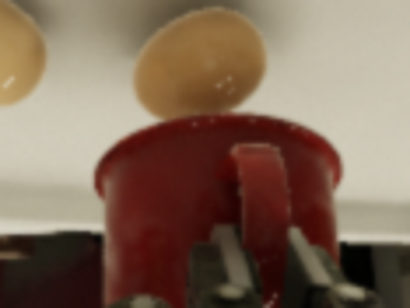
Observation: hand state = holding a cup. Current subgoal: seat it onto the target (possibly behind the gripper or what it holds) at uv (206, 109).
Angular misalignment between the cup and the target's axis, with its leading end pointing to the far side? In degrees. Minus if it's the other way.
1
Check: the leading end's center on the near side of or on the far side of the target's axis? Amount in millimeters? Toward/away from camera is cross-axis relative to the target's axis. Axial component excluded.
Can't tell exactly from this view: probably between 4 mm to the near side and 8 mm to the far side. I'd look again from closer, or from another side.
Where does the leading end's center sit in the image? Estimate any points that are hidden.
[217, 176]
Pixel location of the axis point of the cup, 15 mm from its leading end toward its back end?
[219, 213]
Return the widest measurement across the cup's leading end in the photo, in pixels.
244 px
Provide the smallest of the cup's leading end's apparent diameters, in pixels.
114 px
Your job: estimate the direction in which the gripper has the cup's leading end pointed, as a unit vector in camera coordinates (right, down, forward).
[0.02, -0.88, 0.48]
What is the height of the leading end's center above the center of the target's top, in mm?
31 mm
